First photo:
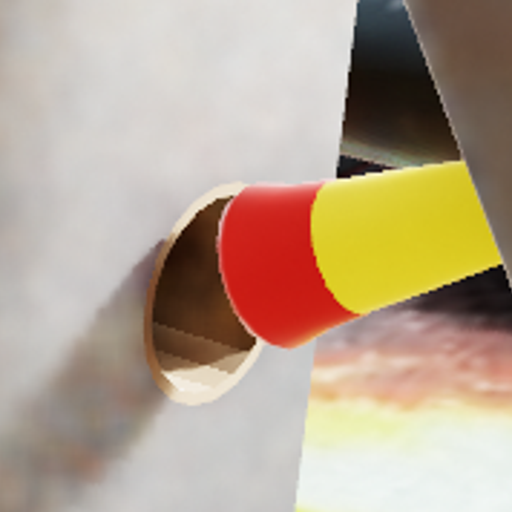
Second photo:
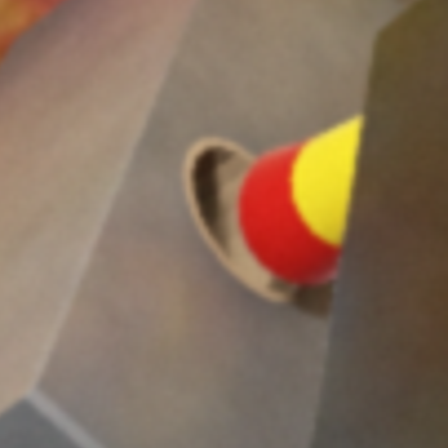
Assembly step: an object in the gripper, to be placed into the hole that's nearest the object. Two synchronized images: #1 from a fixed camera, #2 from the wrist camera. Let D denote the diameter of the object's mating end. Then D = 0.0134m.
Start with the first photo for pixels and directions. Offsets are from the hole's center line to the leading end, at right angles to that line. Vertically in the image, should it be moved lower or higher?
Lower
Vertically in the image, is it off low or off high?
High
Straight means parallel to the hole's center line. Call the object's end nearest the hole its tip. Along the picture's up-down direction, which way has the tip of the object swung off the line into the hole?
Downward
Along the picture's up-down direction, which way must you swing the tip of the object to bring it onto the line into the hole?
Upward
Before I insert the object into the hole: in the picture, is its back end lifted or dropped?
Lifted
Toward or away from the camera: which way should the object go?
Away from the camera
